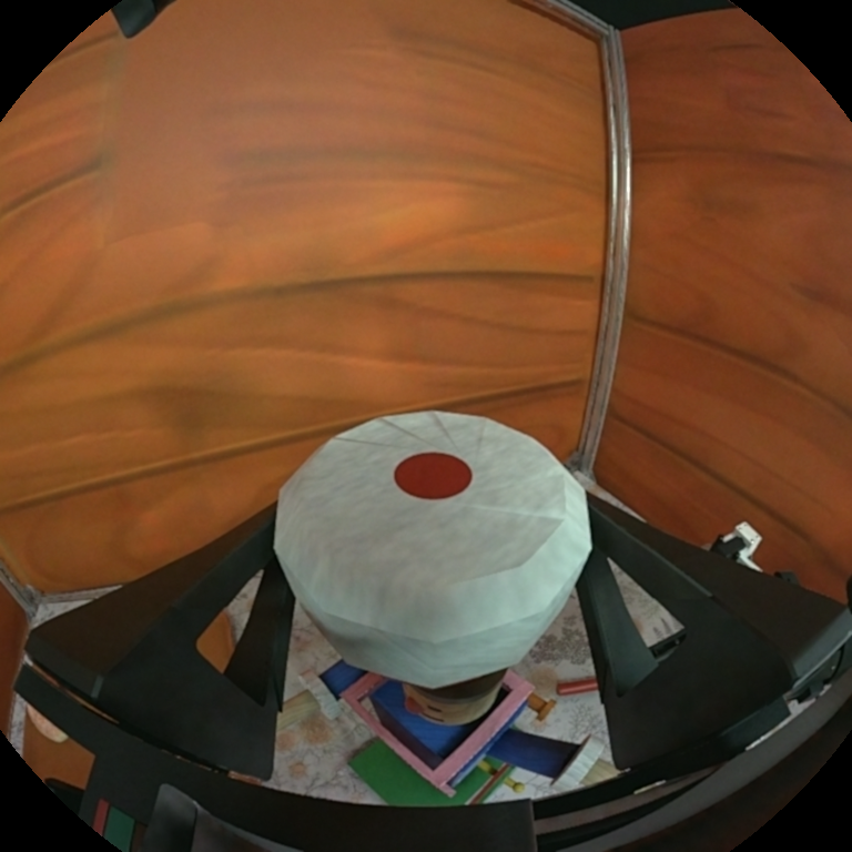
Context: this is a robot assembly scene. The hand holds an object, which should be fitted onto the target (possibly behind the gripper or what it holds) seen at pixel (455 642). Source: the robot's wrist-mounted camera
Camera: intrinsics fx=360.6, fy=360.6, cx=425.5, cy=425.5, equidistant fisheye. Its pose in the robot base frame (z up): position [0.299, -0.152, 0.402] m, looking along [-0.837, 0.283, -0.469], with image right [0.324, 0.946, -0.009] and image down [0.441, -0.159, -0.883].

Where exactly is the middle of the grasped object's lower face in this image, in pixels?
(431, 612)
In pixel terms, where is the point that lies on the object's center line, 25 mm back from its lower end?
(432, 568)
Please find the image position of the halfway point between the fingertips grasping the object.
(431, 513)
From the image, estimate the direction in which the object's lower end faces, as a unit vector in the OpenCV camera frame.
[0.00, 0.87, 0.49]
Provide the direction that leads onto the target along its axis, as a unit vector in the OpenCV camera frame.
[0.01, 0.88, 0.47]
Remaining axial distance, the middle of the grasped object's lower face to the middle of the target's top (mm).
24.4 mm
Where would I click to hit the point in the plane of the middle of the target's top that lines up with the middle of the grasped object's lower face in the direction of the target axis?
(431, 643)
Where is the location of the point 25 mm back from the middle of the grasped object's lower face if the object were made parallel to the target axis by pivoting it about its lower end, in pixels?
(431, 567)
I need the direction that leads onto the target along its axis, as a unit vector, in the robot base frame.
[0.00, 0.00, -1.00]
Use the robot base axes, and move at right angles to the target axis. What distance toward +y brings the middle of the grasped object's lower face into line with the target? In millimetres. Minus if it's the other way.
+9.2
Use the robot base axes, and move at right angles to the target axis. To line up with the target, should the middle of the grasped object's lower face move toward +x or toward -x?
+x
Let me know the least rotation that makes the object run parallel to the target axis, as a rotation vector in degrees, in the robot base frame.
[0, -2, 0]
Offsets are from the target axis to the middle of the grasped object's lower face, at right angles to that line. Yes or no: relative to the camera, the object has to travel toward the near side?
No
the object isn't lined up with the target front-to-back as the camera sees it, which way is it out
forward, toward the camera
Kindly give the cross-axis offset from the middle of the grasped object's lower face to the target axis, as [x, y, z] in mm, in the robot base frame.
[2.8, 9.2, 0.0]
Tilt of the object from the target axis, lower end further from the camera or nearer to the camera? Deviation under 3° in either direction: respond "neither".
neither
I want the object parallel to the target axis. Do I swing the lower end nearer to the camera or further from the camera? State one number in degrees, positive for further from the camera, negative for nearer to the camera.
-2
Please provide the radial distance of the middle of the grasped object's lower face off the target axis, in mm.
9.6
